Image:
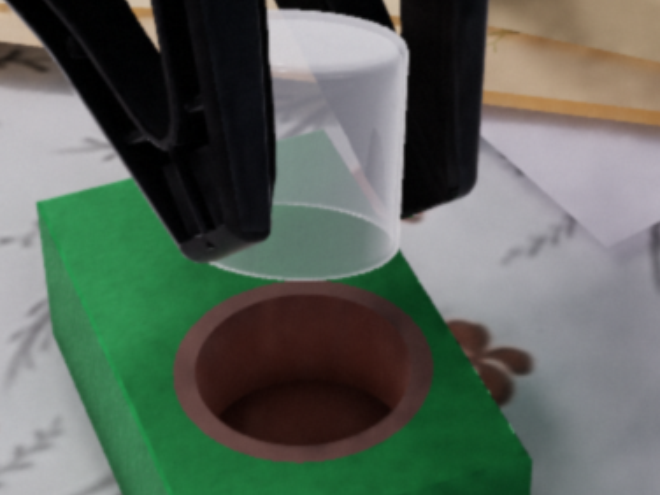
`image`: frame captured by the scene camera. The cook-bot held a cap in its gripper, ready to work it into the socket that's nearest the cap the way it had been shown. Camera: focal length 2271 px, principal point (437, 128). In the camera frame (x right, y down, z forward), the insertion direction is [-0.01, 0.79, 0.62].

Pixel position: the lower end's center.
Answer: (290, 239)

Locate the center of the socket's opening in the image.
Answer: (303, 367)

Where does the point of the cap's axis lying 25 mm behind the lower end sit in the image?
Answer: (301, 39)

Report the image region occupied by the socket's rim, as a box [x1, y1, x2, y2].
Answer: [195, 294, 410, 445]

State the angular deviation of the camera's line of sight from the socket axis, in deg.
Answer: 46°

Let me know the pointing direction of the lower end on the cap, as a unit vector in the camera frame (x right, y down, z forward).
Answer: [-0.07, 0.95, 0.31]

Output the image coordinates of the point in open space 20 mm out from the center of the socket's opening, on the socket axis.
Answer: (299, 246)

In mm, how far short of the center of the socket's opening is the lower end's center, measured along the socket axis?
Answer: 19.3 mm

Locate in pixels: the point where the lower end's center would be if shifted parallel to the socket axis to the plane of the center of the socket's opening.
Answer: (294, 356)

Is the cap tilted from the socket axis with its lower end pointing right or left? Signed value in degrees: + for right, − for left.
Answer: -5

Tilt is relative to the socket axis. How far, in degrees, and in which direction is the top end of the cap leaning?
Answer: 5° to the right

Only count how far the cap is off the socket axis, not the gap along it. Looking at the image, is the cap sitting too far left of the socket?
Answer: Yes

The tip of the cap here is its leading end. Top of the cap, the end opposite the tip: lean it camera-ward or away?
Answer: Camera-ward

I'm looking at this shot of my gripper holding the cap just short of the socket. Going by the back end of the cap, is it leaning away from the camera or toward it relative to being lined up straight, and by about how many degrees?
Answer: Away from the camera, 20°

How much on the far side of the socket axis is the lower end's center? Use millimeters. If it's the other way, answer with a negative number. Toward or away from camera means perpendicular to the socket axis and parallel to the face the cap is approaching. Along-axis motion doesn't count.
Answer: 2.0

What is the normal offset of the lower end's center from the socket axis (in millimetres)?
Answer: 2.2 mm
